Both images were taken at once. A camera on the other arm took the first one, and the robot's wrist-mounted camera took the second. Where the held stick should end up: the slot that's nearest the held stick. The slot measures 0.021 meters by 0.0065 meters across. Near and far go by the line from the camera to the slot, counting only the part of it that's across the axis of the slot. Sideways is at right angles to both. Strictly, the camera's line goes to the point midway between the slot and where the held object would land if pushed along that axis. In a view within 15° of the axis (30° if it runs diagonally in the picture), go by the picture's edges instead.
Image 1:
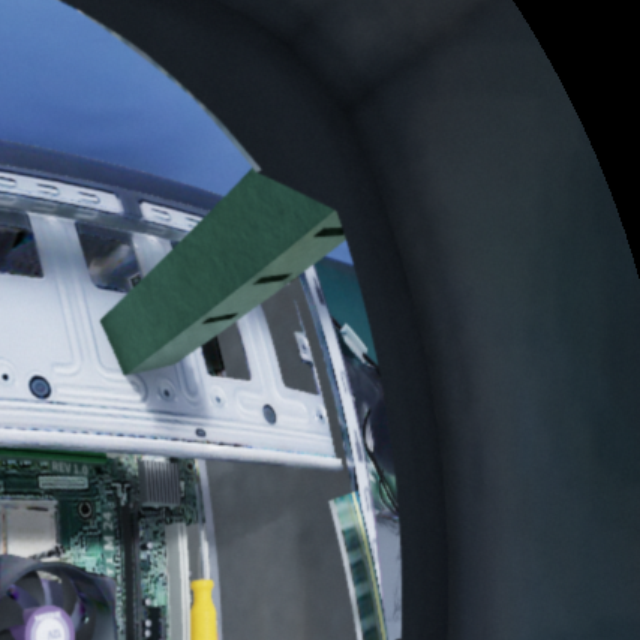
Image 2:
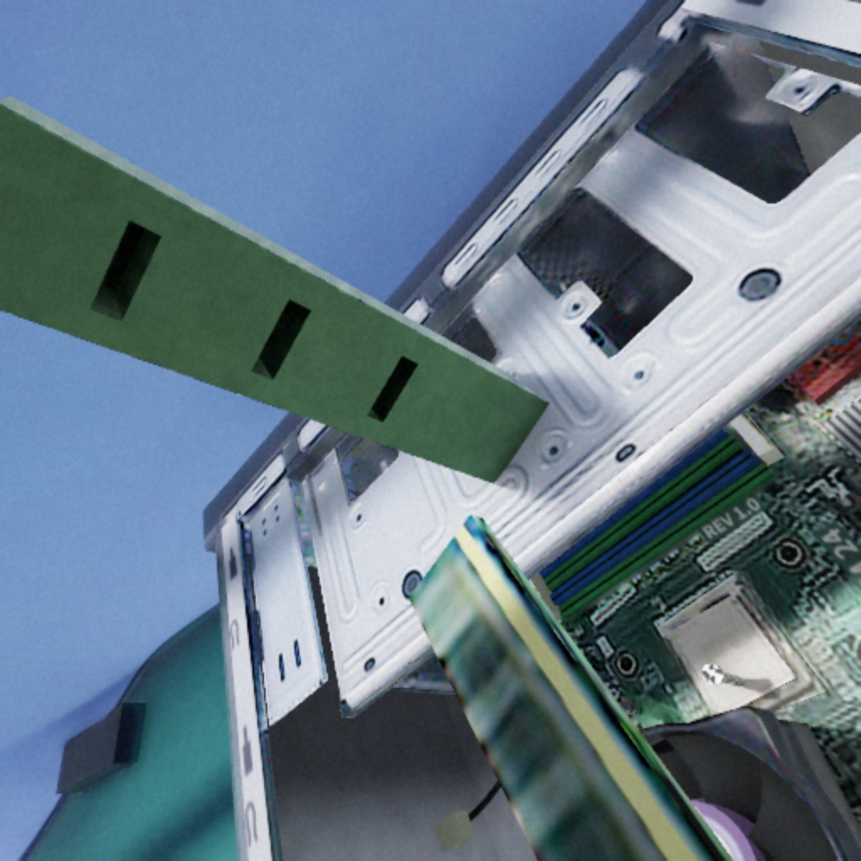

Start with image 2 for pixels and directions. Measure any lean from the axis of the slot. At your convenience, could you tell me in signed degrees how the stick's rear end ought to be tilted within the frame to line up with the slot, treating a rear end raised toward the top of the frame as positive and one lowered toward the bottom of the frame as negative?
+2°
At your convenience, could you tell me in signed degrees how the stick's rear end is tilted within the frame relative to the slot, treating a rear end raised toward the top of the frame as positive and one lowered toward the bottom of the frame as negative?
-2°
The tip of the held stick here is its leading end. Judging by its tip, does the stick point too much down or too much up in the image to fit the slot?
up
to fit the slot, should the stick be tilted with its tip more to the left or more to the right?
left
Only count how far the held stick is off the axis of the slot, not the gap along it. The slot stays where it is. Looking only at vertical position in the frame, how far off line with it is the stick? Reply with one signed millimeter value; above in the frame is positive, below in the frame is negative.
-4 mm
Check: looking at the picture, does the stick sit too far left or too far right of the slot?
Too far right
